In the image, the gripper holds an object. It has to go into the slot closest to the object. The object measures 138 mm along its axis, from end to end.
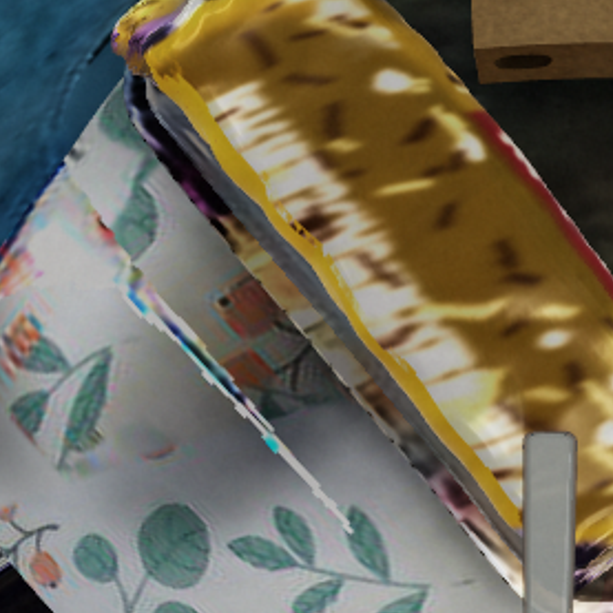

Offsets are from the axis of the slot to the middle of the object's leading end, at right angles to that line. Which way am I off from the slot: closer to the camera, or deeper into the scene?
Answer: Closer to the camera.
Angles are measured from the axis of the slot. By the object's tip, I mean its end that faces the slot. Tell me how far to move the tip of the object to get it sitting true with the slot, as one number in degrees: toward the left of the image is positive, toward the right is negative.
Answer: 4°
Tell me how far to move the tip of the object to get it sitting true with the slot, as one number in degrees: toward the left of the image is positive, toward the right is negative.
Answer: 4°
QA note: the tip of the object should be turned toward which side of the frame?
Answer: Left
